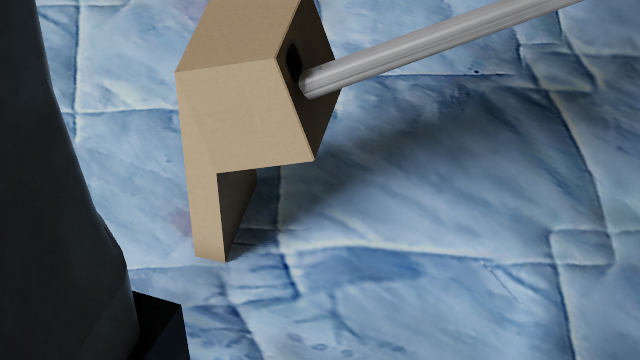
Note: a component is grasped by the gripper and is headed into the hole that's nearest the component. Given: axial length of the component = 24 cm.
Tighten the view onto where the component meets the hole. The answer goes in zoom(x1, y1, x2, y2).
zoom(260, 10, 410, 160)
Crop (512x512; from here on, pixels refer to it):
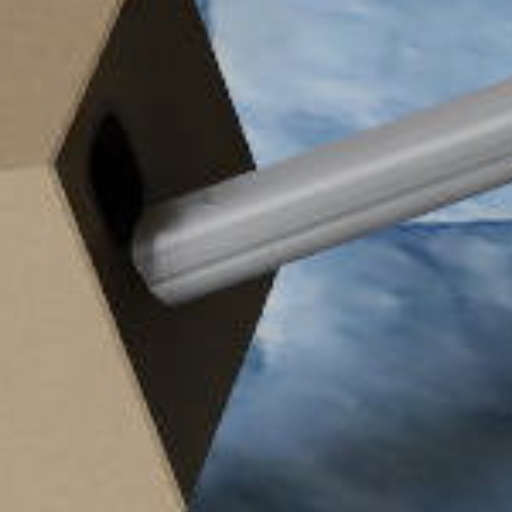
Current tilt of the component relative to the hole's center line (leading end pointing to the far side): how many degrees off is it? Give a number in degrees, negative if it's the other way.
3.7
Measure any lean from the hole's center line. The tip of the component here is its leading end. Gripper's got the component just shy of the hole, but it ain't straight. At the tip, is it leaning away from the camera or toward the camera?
Away
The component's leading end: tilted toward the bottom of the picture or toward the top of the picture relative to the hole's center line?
Down
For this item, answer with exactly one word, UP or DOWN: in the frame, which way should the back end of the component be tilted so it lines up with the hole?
DOWN
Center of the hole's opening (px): [116, 180]
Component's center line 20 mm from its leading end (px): [360, 185]
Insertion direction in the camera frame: [-0.92, 0.11, 0.37]
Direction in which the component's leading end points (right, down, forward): [-0.86, 0.29, 0.42]
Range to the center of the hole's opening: 67.2 cm
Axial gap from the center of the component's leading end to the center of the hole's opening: 1 mm
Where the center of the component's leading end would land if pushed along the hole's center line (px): [134, 262]
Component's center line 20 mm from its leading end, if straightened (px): [376, 229]
